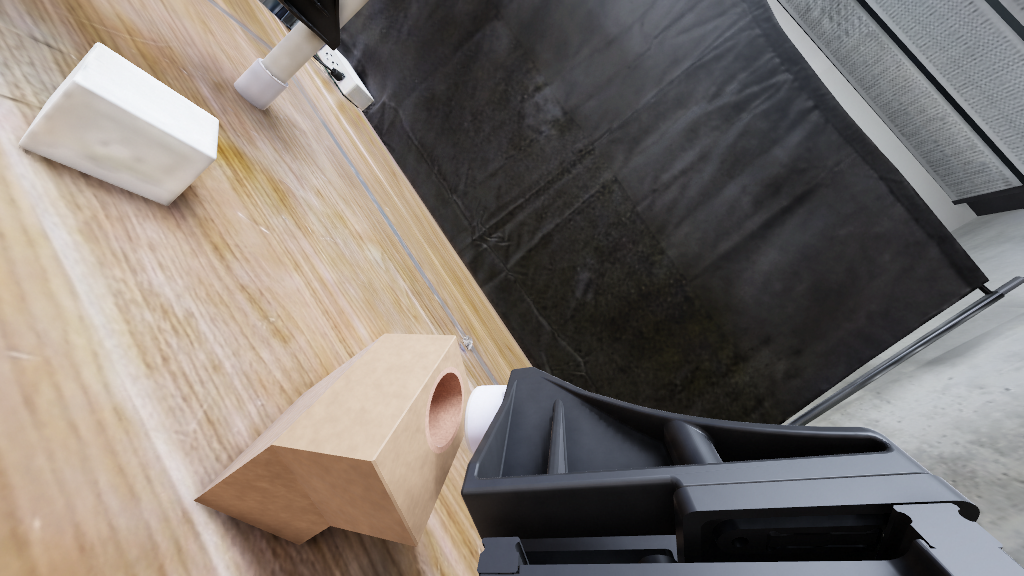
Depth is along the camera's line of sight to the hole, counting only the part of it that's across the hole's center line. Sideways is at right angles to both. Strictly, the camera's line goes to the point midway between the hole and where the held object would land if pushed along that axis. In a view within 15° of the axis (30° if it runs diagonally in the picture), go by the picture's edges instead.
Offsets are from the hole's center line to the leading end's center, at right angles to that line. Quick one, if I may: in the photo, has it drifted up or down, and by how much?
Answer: Down, 4.1 mm
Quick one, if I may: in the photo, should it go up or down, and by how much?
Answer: Up, 4.1 mm
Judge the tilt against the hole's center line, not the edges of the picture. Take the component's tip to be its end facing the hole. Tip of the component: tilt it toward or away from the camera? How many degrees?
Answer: Toward, 5°
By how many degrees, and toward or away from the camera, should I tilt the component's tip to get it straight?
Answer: 5 degrees, toward the camera.
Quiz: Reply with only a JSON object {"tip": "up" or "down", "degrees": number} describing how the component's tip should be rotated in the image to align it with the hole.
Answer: {"tip": "up", "degrees": 5}
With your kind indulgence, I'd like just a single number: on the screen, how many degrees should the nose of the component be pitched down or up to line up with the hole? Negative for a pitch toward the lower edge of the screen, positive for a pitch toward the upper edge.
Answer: +5°
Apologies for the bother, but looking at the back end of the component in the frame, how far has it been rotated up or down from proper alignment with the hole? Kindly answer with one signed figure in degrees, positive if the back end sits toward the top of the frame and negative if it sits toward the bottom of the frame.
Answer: +5°
